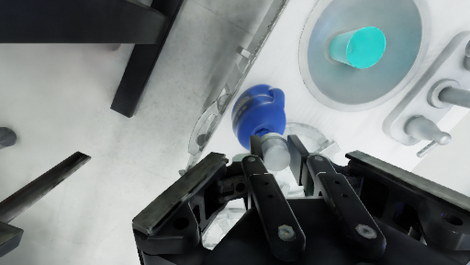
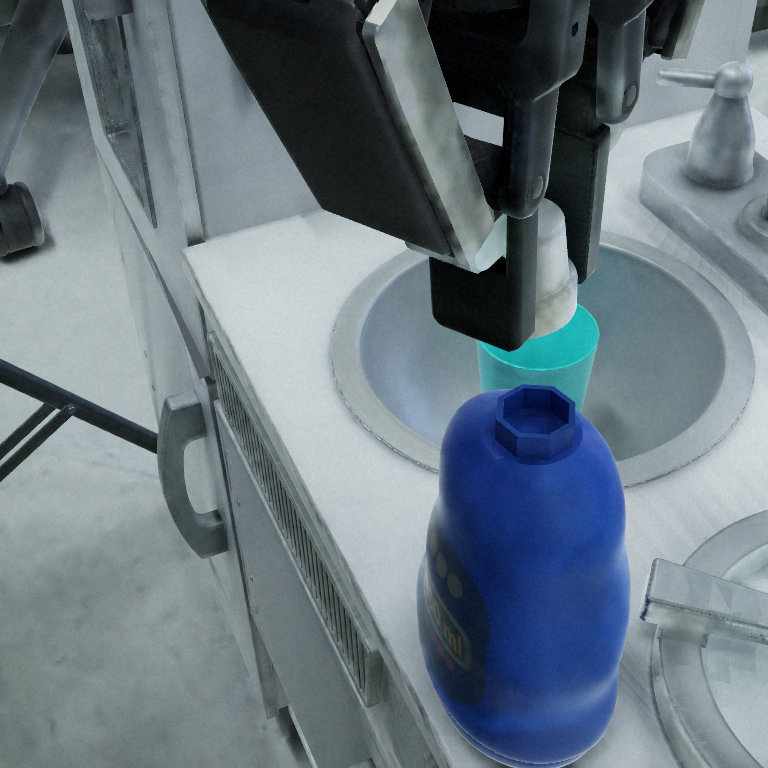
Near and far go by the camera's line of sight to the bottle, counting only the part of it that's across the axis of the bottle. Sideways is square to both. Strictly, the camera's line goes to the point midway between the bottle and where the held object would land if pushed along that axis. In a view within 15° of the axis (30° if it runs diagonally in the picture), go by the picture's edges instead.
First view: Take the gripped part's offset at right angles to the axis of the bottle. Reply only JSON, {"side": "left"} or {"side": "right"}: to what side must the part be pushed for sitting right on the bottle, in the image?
{"side": "left"}

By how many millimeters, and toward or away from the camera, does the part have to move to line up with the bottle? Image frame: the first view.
5.5 mm away from the camera.

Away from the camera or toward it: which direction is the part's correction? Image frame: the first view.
Away from the camera.

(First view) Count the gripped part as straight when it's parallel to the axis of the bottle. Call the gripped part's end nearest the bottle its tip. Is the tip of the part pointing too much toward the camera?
No

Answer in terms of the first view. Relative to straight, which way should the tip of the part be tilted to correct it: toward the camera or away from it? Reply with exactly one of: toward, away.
toward

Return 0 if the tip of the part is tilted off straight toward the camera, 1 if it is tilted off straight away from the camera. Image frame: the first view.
1
